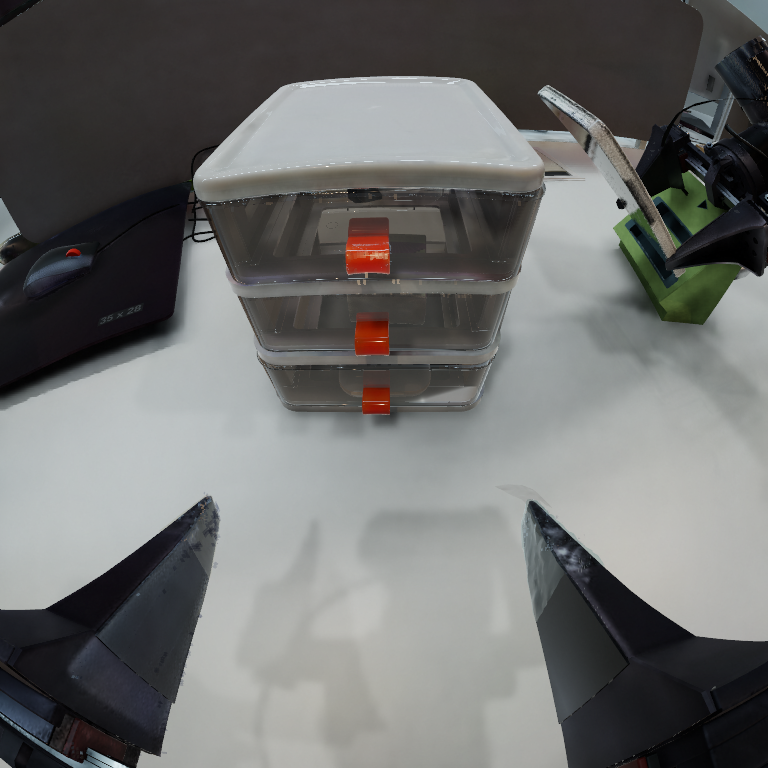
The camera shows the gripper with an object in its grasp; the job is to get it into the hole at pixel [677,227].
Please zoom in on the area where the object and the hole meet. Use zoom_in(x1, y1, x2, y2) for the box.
zoom_in(448, 40, 768, 360)
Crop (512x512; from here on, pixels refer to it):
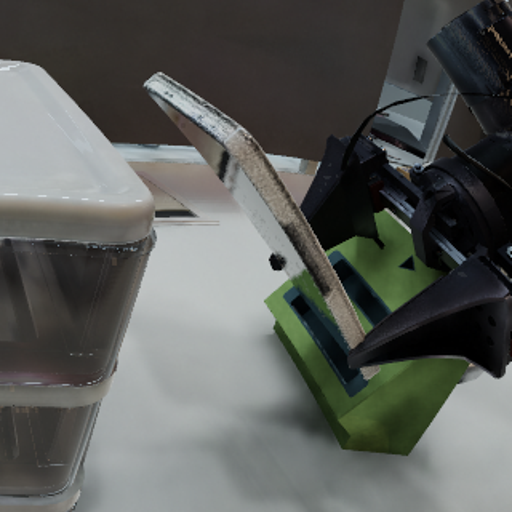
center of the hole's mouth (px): (366, 299)
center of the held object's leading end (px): (338, 330)
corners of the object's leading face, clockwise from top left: (300, 295), (313, 285), (380, 370), (365, 381)
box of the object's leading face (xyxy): [300, 285, 380, 381]
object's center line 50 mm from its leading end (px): (308, 275)
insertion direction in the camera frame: [0.86, 0.31, 0.41]
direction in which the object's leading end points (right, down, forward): [0.79, 0.27, 0.55]
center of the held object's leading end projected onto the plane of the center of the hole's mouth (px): (354, 351)
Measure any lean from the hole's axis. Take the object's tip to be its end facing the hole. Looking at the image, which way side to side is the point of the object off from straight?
Left
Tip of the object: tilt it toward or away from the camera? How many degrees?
Toward, 6°
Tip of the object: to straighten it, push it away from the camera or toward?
Toward
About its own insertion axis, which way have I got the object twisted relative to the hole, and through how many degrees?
Counterclockwise, through 2 degrees.
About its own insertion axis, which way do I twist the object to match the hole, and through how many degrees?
Clockwise, through 2 degrees.
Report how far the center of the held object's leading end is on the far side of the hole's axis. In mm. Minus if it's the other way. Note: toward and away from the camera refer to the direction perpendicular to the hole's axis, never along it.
-25.6
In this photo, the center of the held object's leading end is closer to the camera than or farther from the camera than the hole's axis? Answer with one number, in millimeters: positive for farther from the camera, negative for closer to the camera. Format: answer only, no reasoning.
-25.6
